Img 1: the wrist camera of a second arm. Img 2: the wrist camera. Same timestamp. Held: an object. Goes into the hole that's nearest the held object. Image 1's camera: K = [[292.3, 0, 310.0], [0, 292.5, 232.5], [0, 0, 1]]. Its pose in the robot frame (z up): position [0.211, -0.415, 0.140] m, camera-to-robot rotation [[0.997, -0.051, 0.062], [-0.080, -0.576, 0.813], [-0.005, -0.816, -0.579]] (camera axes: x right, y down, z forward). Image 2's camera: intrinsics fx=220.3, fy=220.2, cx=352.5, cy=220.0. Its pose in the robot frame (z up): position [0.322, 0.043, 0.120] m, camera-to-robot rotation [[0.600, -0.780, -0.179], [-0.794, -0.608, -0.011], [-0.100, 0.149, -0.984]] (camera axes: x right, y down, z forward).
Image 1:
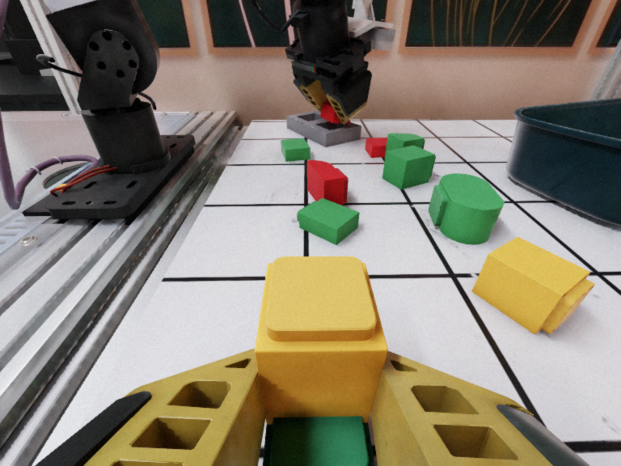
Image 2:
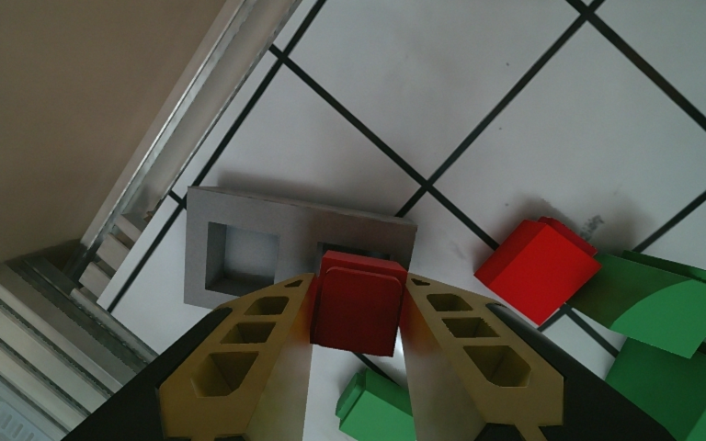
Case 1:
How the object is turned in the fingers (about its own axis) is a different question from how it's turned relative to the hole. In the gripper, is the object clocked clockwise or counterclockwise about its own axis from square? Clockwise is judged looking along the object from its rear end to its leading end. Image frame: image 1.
clockwise
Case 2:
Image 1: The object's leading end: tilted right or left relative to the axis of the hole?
left
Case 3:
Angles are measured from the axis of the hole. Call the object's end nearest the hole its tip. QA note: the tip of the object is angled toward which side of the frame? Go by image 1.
Left
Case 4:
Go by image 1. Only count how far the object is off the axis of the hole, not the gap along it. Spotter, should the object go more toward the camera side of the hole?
No
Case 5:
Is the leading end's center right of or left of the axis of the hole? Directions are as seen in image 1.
right
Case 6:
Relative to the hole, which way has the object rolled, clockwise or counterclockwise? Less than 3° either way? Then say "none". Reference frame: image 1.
none
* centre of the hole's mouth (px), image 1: (332, 125)
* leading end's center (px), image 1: (334, 120)
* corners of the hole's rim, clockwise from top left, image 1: (314, 124), (334, 120), (349, 126), (329, 130)
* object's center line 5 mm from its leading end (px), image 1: (335, 116)
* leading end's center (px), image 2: (356, 290)
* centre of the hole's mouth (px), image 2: (349, 284)
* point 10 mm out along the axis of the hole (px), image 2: (346, 294)
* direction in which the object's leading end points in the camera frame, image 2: [-0.01, 0.00, 1.00]
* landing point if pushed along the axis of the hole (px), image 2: (357, 283)
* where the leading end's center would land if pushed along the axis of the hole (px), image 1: (334, 125)
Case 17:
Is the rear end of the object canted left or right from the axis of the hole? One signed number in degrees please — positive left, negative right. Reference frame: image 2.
-4.4
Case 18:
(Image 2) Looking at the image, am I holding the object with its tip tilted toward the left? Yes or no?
Yes
